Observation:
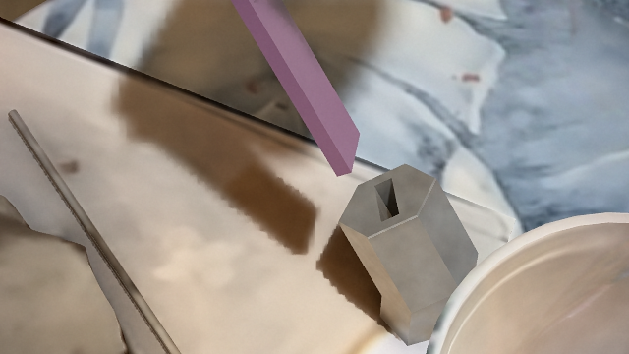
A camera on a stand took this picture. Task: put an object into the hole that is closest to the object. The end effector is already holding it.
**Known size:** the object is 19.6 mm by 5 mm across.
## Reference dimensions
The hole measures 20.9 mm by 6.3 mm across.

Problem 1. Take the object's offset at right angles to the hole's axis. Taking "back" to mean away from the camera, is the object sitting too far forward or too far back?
too far forward

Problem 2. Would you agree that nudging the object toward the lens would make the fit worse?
Yes

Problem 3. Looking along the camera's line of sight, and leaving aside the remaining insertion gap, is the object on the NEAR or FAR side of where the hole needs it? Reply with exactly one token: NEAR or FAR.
NEAR

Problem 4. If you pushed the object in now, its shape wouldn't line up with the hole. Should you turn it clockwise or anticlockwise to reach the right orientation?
Turn it anticlockwise.

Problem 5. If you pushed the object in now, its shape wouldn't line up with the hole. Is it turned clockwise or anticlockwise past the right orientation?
It's turned clockwise past it.

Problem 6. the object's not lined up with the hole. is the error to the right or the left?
to the left
